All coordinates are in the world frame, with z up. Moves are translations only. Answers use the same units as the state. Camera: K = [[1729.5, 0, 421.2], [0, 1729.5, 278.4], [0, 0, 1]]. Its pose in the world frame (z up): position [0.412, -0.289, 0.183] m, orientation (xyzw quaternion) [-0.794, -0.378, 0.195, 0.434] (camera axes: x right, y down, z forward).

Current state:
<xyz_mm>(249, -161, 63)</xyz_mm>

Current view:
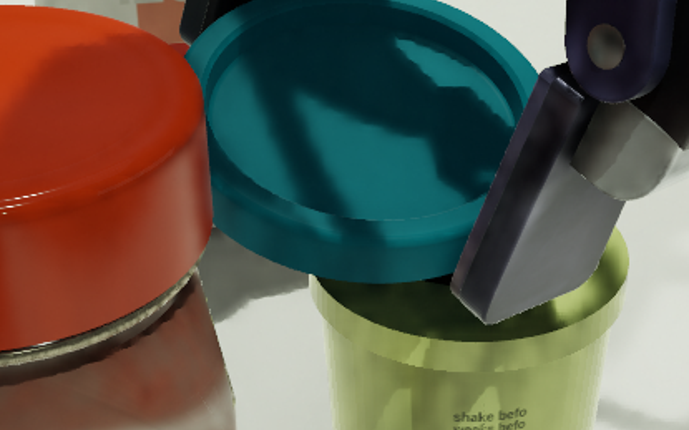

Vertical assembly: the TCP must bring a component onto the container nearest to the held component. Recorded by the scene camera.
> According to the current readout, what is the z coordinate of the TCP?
63 mm
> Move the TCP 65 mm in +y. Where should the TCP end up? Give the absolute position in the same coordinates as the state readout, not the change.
(249, -96, 63)
